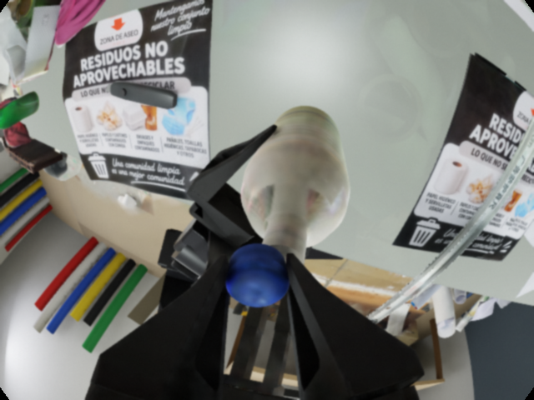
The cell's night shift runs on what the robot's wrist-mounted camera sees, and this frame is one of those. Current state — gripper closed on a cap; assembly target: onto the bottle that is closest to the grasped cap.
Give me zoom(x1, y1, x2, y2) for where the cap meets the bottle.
zoom(180, 190, 320, 330)
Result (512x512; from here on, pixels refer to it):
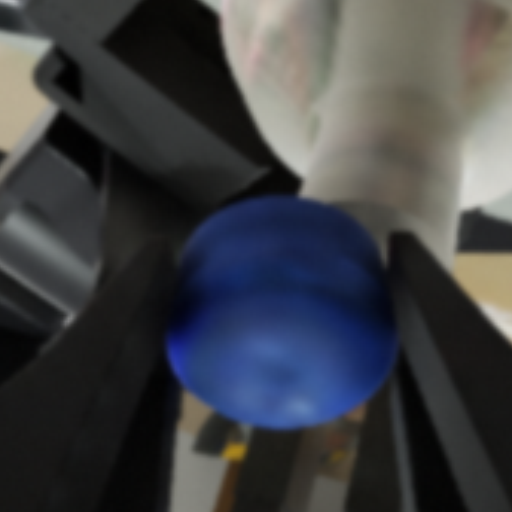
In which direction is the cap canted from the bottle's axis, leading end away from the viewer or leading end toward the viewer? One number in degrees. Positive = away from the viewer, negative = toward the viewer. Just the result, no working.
+20
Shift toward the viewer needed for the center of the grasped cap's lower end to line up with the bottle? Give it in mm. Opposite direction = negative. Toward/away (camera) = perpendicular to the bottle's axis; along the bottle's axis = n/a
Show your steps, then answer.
Leading end at [281, 284], bottle at [368, 258]
Gap along the axis ≈ 8.9 mm
Pushed straight on, it lands at [297, 235]
Its miss has a component of 4.4 px toward the viewer
Scale that way ≈ 4.29 px/mm
Offset = 4.4 / 4.29 = 1.0 mm
=> -1.0
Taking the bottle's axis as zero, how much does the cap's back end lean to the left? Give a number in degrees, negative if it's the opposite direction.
-11
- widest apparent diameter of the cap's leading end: 209 px
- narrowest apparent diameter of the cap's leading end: 165 px
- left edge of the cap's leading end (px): [177, 267]
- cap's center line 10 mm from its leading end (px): [282, 331]
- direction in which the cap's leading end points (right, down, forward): [-0.04, -0.33, 0.94]
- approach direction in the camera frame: [0.21, -0.58, 0.78]
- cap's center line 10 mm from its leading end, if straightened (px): [262, 344]
